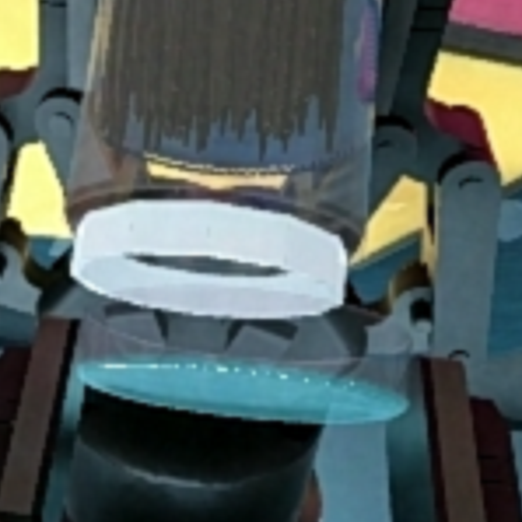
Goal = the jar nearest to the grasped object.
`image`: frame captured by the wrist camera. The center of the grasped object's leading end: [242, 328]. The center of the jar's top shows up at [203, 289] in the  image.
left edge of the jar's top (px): [71, 276]
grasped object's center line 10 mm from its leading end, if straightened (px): [236, 385]
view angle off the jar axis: 77°
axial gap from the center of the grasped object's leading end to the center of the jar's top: 7 mm
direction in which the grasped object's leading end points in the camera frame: [0.13, -0.97, 0.20]

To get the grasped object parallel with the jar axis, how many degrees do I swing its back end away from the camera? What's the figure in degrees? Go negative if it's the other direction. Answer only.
1

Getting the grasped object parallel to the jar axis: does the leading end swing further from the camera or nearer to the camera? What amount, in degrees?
nearer, 1°
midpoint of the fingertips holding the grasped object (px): [238, 382]

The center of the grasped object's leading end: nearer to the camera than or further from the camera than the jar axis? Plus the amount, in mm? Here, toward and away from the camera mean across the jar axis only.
Unclear from this view: somewhere between 7 mm nearer and 5 mm further. A closer look or another angle would help.
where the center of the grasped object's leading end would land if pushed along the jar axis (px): [246, 287]

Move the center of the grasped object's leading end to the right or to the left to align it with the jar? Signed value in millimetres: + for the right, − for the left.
-7

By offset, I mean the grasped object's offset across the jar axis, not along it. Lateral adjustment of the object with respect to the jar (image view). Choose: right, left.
Left
